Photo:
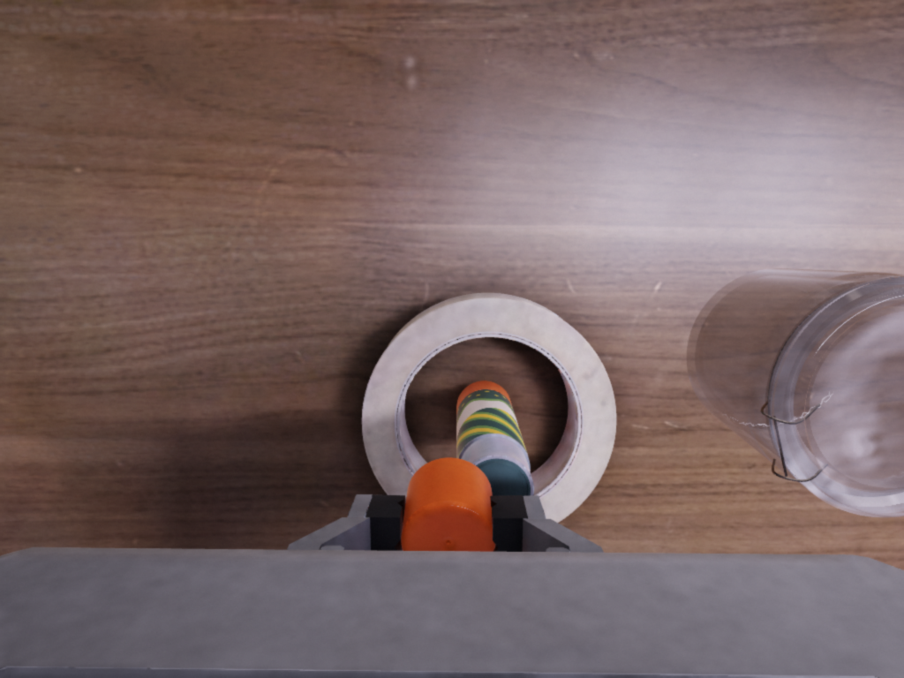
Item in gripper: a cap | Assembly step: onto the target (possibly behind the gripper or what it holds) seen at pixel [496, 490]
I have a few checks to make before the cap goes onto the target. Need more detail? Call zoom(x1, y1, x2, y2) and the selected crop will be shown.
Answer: zoom(260, 320, 570, 630)
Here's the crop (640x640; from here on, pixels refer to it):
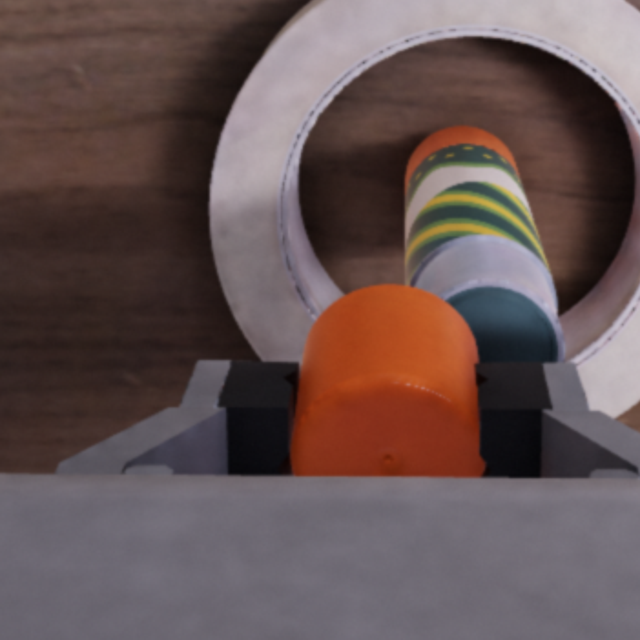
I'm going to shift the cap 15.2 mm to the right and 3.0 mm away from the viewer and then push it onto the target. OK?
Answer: No. Swing the cap's rear end 8.3° toward the viewer, pivoting on its leading end. Then make that move, and slide it straight on.
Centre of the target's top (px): (488, 352)
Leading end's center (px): (390, 361)
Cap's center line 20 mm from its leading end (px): (388, 442)
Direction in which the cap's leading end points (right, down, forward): [0.01, -0.31, 0.95]
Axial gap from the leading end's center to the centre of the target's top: 7.7 mm
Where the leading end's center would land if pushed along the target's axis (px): (391, 340)
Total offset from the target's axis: 15.5 mm
